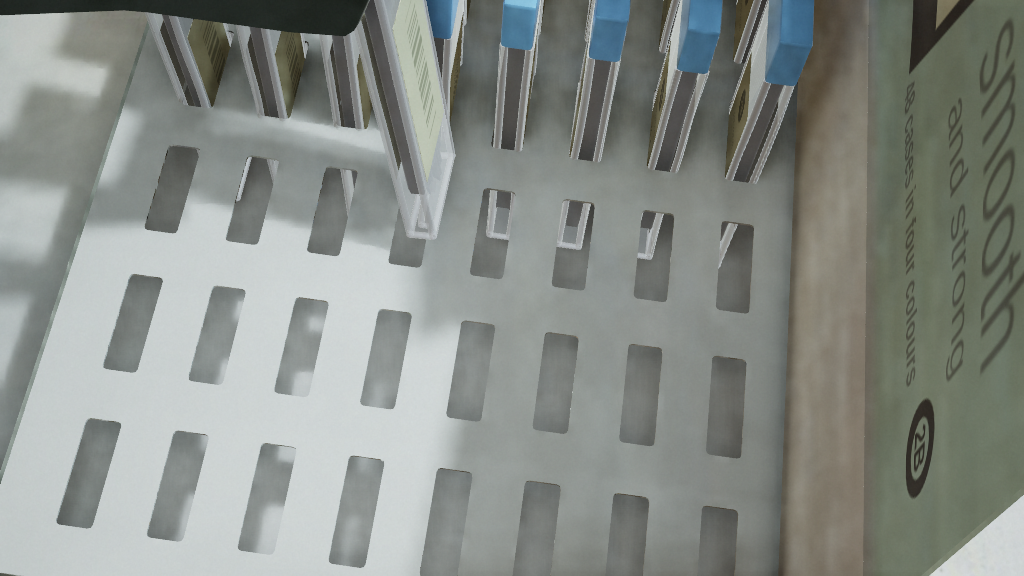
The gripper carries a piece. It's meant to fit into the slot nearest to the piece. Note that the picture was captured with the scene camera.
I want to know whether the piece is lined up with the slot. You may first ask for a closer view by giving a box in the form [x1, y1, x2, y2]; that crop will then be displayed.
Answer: [210, 0, 670, 460]
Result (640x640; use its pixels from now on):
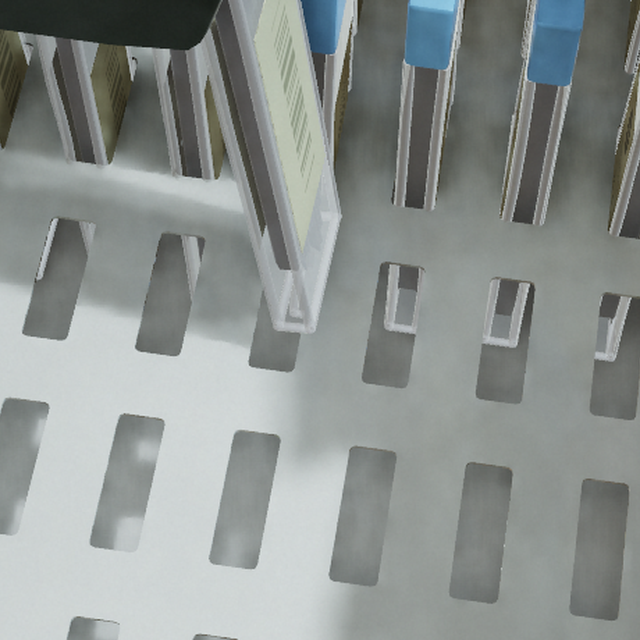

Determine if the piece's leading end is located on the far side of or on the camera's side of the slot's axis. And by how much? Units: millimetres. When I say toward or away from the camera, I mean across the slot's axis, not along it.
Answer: 1.9 mm to the far side

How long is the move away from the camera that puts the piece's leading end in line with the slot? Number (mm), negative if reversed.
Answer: -1.9

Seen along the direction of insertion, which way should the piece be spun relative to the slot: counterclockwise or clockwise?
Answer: It should be spun counterclockwise.

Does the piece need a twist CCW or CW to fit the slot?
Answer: It needs a 2° twist CCW.

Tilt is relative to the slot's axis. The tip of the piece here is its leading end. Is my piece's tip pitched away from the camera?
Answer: No.

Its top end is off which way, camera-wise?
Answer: Away from the camera.

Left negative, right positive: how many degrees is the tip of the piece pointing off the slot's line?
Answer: 7°

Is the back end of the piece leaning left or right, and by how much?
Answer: Left, 7°

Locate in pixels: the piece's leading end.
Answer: (308, 273)

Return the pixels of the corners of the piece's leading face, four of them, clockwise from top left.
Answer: (301, 212), (343, 215), (316, 336), (272, 332)

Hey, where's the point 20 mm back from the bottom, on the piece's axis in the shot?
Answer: (286, 172)

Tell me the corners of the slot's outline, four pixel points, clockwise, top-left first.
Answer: (270, 245), (316, 251), (294, 374), (246, 367)

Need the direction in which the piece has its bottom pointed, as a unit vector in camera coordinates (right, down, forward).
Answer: [0.08, 0.51, 0.86]

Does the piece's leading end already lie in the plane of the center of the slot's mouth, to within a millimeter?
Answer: No

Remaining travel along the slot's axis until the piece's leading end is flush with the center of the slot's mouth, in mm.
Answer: 5.2 mm

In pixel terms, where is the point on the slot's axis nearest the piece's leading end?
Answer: (281, 287)

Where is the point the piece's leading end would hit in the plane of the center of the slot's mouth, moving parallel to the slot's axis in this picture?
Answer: (308, 294)
